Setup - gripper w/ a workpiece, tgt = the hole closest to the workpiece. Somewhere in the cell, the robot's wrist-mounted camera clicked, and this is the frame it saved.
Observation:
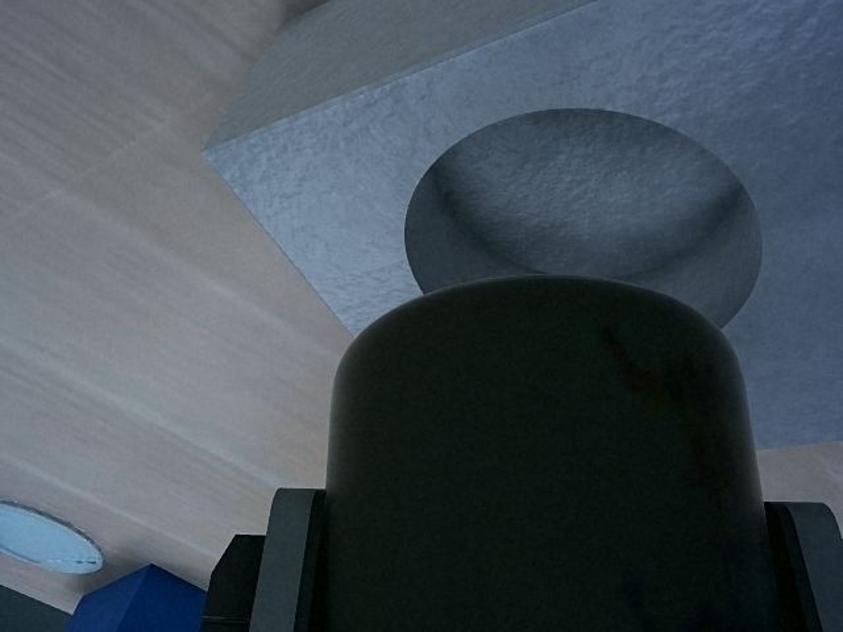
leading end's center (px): (531, 351)
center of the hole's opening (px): (574, 260)
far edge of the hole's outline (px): (559, 370)
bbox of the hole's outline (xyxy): [404, 109, 762, 372]
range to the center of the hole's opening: 14.1 cm
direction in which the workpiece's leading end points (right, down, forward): [0.02, -0.90, 0.44]
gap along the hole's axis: 25.9 mm
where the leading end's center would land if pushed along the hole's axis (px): (547, 234)
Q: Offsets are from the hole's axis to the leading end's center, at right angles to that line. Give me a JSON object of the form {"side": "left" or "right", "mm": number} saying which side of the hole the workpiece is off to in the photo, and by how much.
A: {"side": "left", "mm": 5.1}
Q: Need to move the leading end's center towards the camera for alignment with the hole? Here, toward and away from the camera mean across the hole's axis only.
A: no
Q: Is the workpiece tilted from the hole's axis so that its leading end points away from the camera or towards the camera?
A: towards
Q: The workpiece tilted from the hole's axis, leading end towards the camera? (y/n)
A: yes
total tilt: 19 degrees
